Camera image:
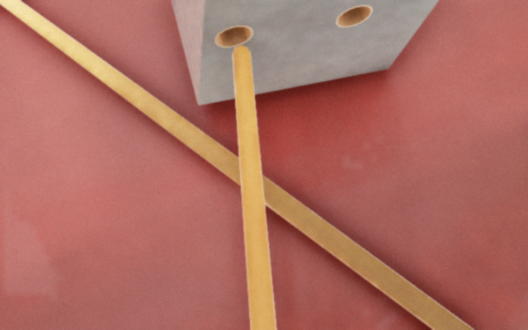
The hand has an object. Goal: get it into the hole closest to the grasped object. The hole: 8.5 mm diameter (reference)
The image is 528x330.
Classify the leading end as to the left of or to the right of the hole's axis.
Right

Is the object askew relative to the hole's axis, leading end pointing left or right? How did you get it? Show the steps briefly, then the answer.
Leading end at (241, 48)
50 mm back along its center line: (258, 265)
If it were straight, that would be at (300, 257)
The difference has a component of 43.0 px left
At about 4.78 px/mm, that's 43.0 / 4.78 = 9.0 mm
Its back end leans asin(9.0 / 50) = 10° that way, so its leading end points right
=> Right

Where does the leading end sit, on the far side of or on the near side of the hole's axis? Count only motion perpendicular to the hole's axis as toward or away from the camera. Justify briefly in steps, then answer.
Leading end at (241, 48), hole at (234, 36)
Gap along the axis ≈ 5.3 mm
Pushed straight in, it lands at (235, 29)
Its miss has a component of 6.9 px to the near side
Scale that way ≈ 2.09 px/mm
Offset = 6.9 / 2.09 = 3.3 mm
=> Near side
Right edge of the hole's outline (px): (251, 31)
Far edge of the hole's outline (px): (236, 45)
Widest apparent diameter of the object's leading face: 18 px
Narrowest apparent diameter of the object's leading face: 9 px
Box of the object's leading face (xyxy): [231, 44, 250, 53]
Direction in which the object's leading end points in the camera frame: [-0.08, -0.96, 0.27]
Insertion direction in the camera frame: [-0.26, -0.93, 0.26]
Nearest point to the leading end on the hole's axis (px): (239, 56)
